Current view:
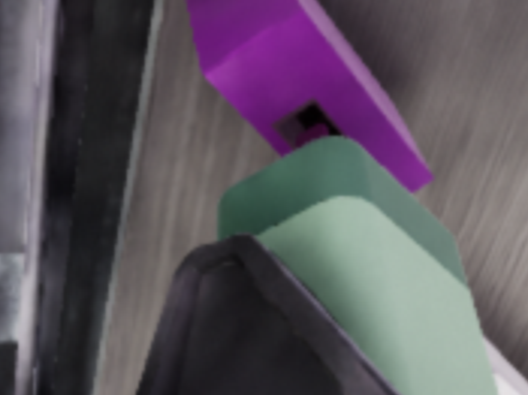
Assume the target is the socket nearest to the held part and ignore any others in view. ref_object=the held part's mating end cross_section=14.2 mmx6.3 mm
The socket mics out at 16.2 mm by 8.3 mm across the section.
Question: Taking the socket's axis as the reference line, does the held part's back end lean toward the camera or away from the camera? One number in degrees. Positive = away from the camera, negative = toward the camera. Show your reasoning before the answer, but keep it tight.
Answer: Leading end at (330, 148)
30 mm back along its center line: (352, 288)
If it were straight, that would be at (377, 268)
The difference has a component of 11.2 px away from the camera
At about 4.09 px/mm, that's 11.2 / 4.09 = 2.7 mm
Its back end leans asin(2.7 / 30) = 5° that way, so its leading end points toward the camera
=> 5

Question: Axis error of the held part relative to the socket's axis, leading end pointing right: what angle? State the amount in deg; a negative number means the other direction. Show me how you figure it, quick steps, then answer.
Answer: Leading end at (330, 148)
30 mm back along its center line: (352, 288)
If it were straight, that would be at (377, 268)
The difference has a component of 30.9 px left
At about 6.42 px/mm, that's 30.9 / 6.42 = 4.8 mm
Its back end leans asin(4.8 / 30) = 9° that way, so its leading end points right
=> 9

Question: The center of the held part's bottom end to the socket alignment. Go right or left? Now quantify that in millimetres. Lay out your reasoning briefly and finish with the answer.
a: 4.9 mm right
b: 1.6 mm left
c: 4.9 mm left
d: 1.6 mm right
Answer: Leading end at (330, 148), socket at (318, 140)
Gap along the axis ≈ 3.3 mm
Pushed straight in, it lands at (325, 137)
Its miss has a component of 8.4 px right
Scale that way ≈ 5.3 px/mm
Offset = 8.4 / 5.3 = 1.6 mm
=> b

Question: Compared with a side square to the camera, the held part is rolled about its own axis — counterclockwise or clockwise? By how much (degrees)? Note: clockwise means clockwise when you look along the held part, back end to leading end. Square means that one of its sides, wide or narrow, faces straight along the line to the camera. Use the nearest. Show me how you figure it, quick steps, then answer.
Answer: Across its leading end, its midline runs from (316, 156) to (344, 140)
Square to the camera, that would run from (313, 151) to (347, 145)
So it's rolled about 28° counterclockwise
=> counterclockwise, 28°

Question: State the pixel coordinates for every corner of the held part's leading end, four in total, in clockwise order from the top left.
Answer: (294, 136), (322, 120), (364, 160), (337, 174)

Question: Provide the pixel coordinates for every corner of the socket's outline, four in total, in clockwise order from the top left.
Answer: (276, 127), (314, 102), (357, 153), (321, 176)

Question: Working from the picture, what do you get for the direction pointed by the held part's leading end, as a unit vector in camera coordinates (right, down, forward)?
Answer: [-0.16, -0.66, 0.74]

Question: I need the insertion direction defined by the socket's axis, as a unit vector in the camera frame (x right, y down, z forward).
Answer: [-0.29, -0.54, 0.79]

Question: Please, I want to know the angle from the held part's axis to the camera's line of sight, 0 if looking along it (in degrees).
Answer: 48°
